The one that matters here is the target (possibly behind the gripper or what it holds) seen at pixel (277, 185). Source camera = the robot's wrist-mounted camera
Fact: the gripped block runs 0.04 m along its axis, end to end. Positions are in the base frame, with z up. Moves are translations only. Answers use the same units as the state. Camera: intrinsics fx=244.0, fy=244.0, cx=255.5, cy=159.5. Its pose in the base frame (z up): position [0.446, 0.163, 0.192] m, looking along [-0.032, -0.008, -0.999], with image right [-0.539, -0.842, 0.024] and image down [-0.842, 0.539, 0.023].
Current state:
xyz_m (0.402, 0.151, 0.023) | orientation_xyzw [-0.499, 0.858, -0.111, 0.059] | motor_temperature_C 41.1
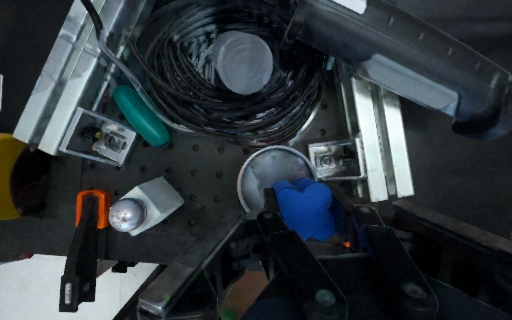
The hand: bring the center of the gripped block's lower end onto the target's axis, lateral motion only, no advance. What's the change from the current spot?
(0.017, 0.004, 0.000)
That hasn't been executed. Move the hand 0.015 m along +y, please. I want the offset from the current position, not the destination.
(0.000, 0.015, 0.000)
